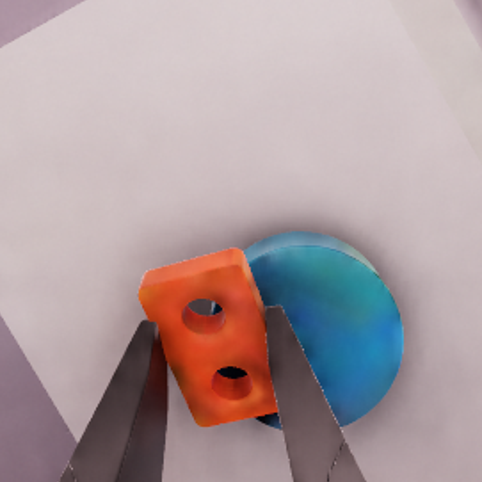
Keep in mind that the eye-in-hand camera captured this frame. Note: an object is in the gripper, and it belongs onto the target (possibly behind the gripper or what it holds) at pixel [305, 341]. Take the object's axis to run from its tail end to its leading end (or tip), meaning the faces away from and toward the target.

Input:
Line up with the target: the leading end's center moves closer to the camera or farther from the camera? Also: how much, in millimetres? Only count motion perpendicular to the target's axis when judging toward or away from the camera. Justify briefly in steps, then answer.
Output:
Leading end at (219, 330), target at (305, 341)
Gap along the axis ≈ 9.7 mm
Pushed straight on, it lands at (221, 313)
Its miss has a component of 33.3 px closer to the camera
Scale that way ≈ 3.66 px/mm
Offset = 33.3 / 3.66 = 9.1 mm
Answer: Farther, 9.1 mm
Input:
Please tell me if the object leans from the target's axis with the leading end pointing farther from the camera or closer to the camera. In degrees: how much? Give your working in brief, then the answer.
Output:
Leading end at (219, 330)
10 mm back along its center line: (217, 360)
If it were straight, that would be at (218, 350)
The difference has a component of 10.6 px farther from the camera
At about 4.18 px/mm, that's 10.6 / 4.18 = 2.5 mm
Its tail end leans asin(2.5 / 10) = 14° that way, so its leading end points closer to the camera
Answer: Closer, 14°
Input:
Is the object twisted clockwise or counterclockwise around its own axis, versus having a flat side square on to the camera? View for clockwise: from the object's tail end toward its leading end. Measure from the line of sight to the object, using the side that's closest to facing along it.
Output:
Counterclockwise
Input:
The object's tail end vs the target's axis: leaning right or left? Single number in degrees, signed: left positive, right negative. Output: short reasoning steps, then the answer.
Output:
Leading end at (219, 330)
10 mm back along its center line: (217, 360)
If it were straight, that would be at (218, 350)
The difference has a component of 2.0 px left
At about 4.31 px/mm, that's 2.0 / 4.31 = 0.5 mm
Its tail end leans asin(0.5 / 10) = 3° that way, so its leading end points right
Answer: 3
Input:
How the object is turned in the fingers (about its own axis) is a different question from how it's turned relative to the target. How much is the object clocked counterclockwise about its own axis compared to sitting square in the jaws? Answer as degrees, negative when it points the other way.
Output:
9
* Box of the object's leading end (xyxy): [139, 244, 295, 407]
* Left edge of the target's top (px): (208, 348)
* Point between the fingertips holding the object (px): (206, 323)
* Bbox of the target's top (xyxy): [208, 246, 404, 435]
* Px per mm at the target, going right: 3.8
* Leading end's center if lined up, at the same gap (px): (310, 360)
